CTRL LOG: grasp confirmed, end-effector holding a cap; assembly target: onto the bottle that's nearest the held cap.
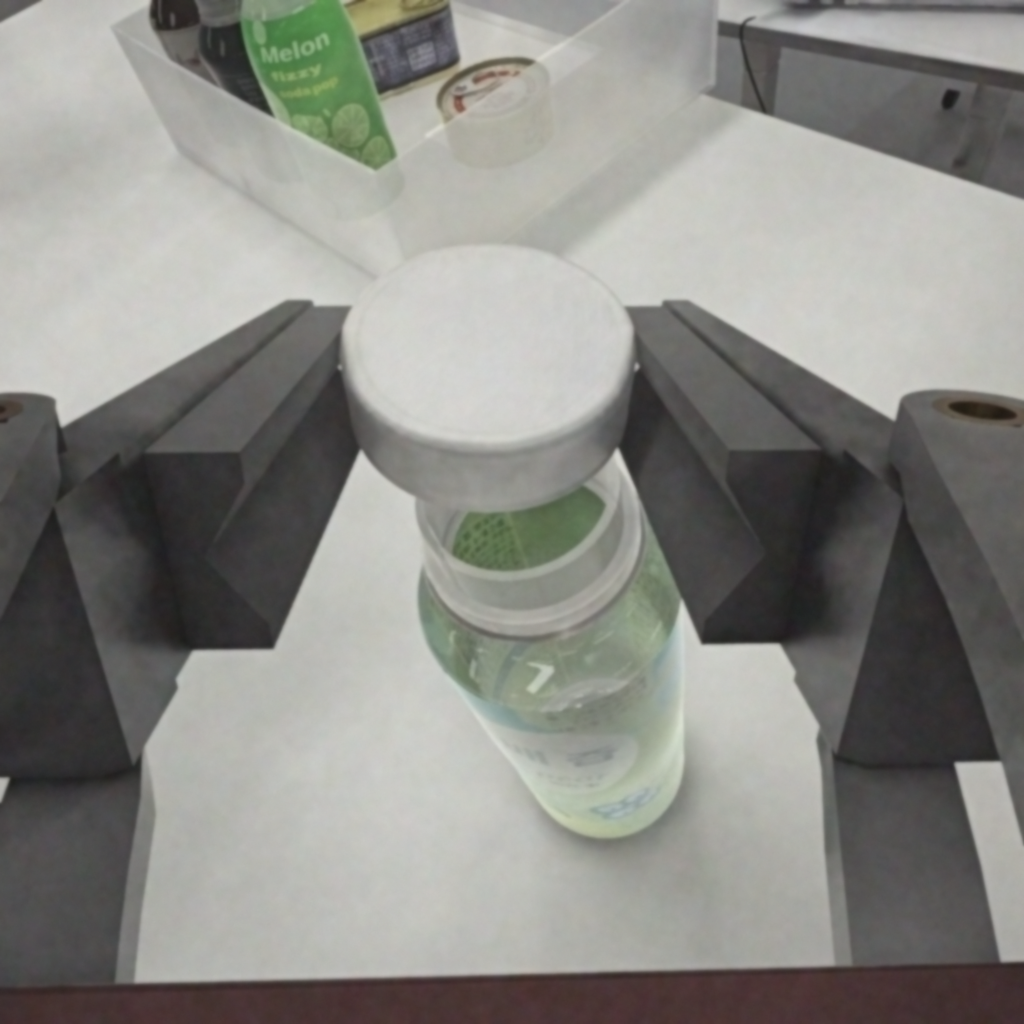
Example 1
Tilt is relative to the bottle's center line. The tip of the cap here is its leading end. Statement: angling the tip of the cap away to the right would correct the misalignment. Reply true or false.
true
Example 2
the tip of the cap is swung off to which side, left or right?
left
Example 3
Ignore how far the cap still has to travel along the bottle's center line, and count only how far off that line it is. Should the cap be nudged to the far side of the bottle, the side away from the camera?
No
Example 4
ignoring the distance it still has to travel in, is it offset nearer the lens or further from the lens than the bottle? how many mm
further from the lens, 3 mm
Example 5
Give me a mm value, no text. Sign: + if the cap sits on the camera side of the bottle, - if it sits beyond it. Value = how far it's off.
-3
